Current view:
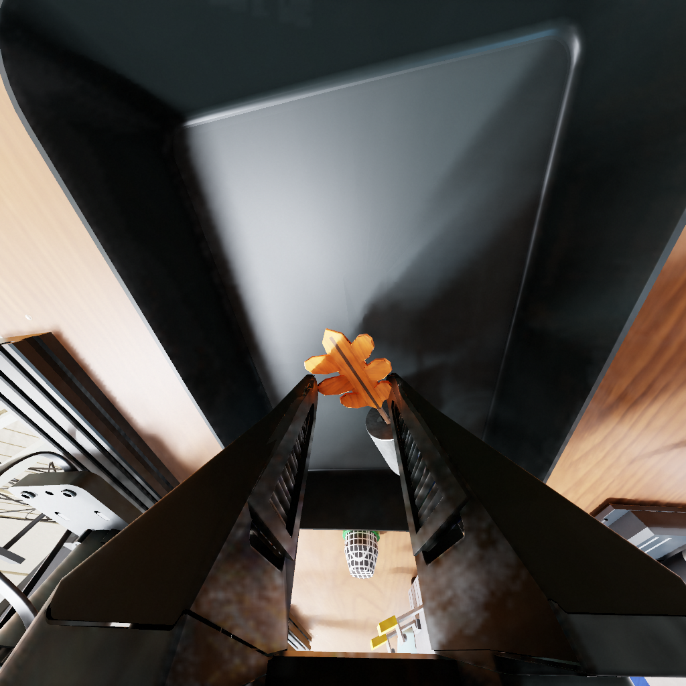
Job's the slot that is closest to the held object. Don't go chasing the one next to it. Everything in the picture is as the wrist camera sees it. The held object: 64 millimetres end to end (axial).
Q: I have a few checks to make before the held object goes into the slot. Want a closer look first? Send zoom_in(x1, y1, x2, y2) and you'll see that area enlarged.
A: zoom_in(330, 320, 450, 440)
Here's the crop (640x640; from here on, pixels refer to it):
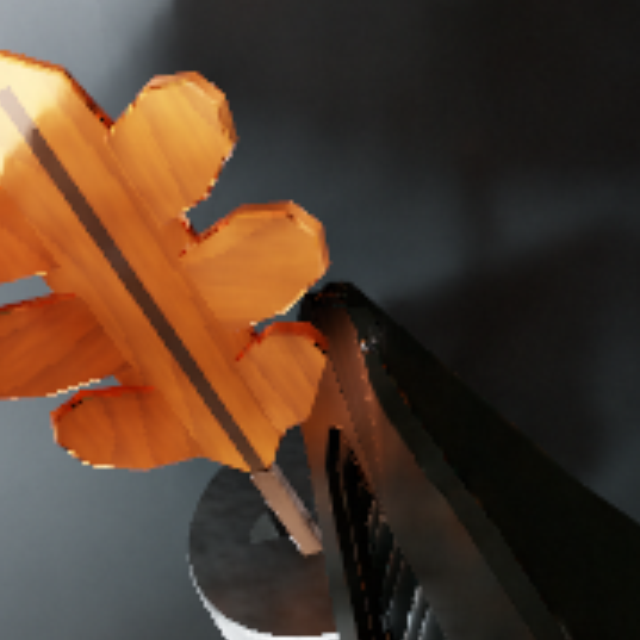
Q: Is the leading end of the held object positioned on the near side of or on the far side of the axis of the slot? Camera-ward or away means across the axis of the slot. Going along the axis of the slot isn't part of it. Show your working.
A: Leading end at (314, 546), slot at (313, 513)
Gap along the axis ≈ 0.8 mm
Pushed straight in, it lands at (317, 551)
Its miss has a component of 35.0 px to the near side
Scale that way ≈ 7.58 px/mm
Offset = 35.0 / 7.58 = 4.6 mm
Answer: near side
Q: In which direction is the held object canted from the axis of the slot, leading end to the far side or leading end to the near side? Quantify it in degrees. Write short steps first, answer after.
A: Leading end at (314, 546)
50 mm back along its center line: (69, 184)
If it were straight, that would be at (100, 156)
The difference has a component of 8.1 px to the near side
At about 5.02 px/mm, that's 8.1 / 5.02 = 1.6 mm
Its back end leans asin(1.6 / 50) = 2° that way, so its leading end points to the far side
Answer: 2 degrees to the far side
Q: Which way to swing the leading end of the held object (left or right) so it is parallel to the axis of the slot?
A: left
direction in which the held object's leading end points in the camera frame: [0.50, 0.76, 0.40]
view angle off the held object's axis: 41 degrees
